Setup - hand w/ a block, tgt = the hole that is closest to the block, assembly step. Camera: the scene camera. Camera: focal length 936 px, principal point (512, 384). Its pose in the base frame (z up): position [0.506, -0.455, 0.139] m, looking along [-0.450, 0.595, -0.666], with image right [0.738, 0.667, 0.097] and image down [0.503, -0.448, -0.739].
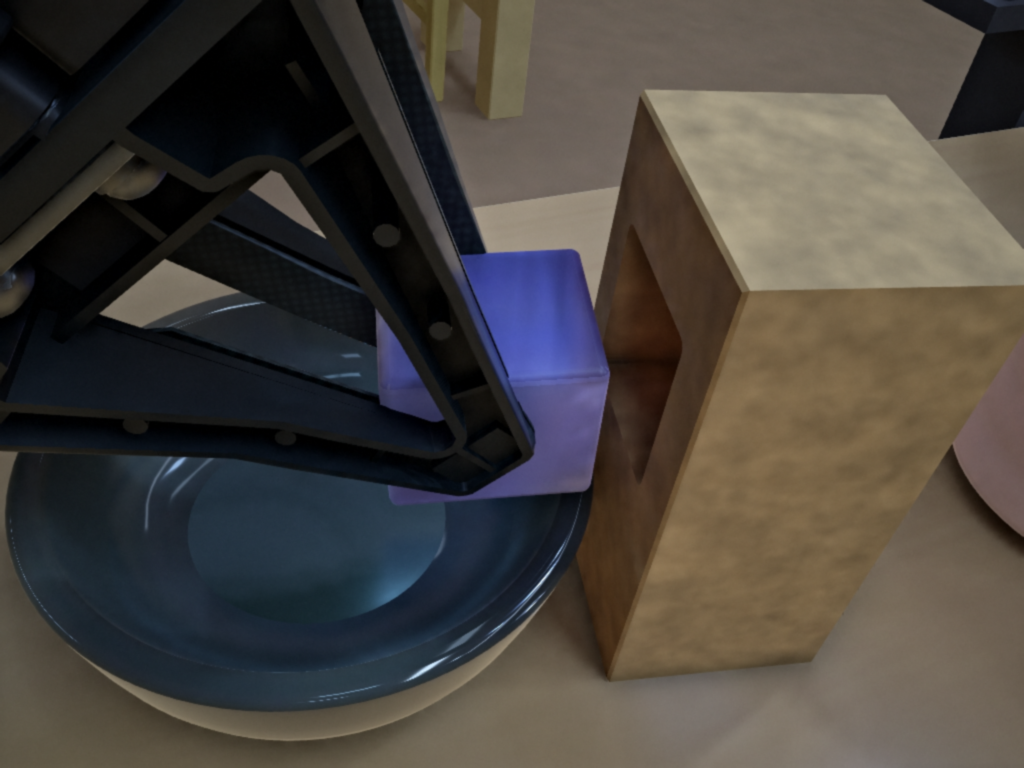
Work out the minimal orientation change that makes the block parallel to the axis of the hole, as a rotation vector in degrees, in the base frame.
[-3, 2, 2]
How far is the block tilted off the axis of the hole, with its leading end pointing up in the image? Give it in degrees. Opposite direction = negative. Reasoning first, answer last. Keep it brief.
Leading end at (585, 370)
30 mm back along its center line: (392, 382)
If it were straight, that would be at (392, 377)
The difference has a component of 5.3 px down in the image
At about 6.61 px/mm, that's 5.3 / 6.61 = 0.8 mm
Its back end leans asin(0.8 / 30) = 2° that way, so its leading end points up in the image
So: 2
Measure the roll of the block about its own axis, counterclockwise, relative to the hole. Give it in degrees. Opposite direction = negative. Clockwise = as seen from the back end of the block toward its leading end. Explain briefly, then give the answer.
Across its leading end, its midline runs from (571, 311) to (601, 438)
Matched to the hole, that would run from (571, 314) to (602, 435)
So it's rolled about 3° clockwise
So: -3
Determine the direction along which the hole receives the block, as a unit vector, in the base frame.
[0.62, 0.78, 0.00]
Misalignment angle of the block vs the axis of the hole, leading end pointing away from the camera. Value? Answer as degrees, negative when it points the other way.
-4
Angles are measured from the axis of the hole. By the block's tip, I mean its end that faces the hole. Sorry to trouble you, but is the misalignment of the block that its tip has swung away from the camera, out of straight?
No
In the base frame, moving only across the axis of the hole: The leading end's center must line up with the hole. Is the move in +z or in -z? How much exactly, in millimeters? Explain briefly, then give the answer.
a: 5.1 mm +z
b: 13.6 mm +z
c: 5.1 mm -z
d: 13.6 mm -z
Move down in the image ≈ -2.2 mm, along [0.52, -0.41, -0.75]
Move away from the camera ≈ -5.3 mm, along [-0.58, 0.47, -0.66]
z: -2.2 × -0.75 + -5.3 × -0.66 = 5.1 mm
So: a
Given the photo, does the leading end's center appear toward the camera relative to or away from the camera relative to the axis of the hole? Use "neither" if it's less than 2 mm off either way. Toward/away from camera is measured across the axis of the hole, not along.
away
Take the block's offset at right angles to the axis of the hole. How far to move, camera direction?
5.3 mm toward the camera.
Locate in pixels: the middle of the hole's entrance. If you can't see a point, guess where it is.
(635, 354)
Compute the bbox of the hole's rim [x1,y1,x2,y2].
[598, 219, 684, 489]
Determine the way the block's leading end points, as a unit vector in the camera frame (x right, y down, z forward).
[0.99, -0.06, 0.11]
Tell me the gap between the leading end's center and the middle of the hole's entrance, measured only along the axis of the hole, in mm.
6.4 mm
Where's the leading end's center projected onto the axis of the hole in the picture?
(594, 356)
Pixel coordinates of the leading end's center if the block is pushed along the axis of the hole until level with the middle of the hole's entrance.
(625, 369)
